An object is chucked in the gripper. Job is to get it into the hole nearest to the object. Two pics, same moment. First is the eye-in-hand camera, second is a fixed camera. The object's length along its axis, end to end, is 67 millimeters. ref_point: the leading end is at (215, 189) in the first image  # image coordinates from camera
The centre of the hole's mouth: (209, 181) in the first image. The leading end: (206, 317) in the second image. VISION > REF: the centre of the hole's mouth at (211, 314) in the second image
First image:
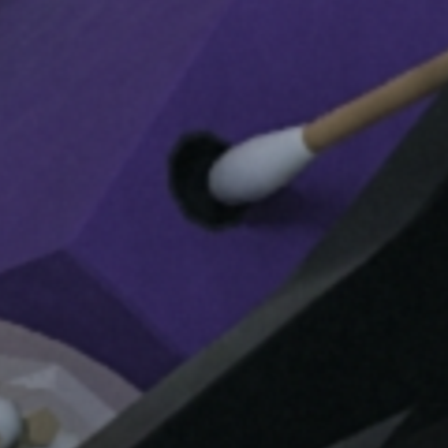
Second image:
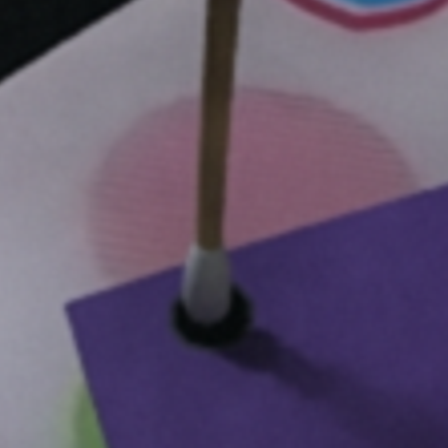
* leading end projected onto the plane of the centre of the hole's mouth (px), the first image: (210, 191)
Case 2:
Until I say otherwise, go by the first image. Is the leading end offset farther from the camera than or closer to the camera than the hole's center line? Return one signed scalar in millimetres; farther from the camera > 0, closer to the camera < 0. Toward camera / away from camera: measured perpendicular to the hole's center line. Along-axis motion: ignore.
-0.2
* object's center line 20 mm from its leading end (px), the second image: (213, 139)
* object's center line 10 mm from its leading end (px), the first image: (316, 137)
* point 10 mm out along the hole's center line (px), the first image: (305, 143)
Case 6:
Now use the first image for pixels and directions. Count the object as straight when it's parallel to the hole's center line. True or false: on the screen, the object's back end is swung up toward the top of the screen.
True
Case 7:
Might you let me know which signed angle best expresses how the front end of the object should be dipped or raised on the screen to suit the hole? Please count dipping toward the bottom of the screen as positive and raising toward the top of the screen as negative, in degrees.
-5°
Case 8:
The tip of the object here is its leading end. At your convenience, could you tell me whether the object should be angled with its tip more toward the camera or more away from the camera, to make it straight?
Away
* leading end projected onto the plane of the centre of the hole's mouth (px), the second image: (207, 321)
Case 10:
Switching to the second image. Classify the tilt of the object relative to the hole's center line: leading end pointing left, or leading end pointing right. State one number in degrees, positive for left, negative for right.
7
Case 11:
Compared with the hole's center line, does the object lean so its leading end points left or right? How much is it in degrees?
7° left
